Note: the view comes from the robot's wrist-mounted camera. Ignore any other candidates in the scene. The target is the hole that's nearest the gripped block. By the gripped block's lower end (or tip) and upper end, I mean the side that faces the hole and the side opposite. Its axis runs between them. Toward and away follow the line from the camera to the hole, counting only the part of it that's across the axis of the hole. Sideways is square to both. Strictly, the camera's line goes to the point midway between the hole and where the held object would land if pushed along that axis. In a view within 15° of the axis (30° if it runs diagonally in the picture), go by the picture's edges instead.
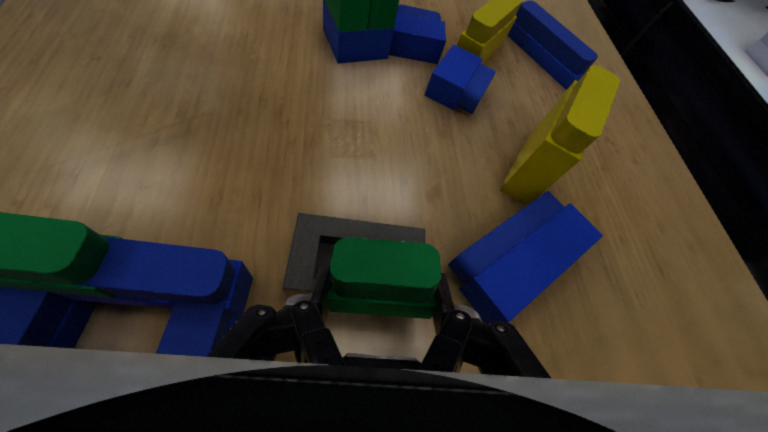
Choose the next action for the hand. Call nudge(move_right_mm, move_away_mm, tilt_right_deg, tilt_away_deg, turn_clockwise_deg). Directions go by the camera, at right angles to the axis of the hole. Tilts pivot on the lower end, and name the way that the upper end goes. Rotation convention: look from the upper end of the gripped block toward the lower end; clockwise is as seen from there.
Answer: nudge(-19.0, 16.0, 9, -7, 0)
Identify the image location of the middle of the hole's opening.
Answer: (363, 262)
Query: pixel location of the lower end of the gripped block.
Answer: (381, 291)
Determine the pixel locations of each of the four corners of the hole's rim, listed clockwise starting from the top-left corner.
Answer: (320, 235), (409, 245), (408, 290), (312, 280)
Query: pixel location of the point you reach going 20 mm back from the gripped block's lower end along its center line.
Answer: (383, 277)
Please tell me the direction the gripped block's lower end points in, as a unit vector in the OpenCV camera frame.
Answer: [-0.07, 0.61, 0.79]
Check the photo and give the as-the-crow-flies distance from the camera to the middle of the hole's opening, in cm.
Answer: 22.3 cm
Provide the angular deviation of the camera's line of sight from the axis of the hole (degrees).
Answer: 20
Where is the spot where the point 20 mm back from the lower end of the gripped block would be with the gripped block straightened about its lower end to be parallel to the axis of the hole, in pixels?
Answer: (386, 283)
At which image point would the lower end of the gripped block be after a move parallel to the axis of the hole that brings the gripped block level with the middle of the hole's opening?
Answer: (379, 294)
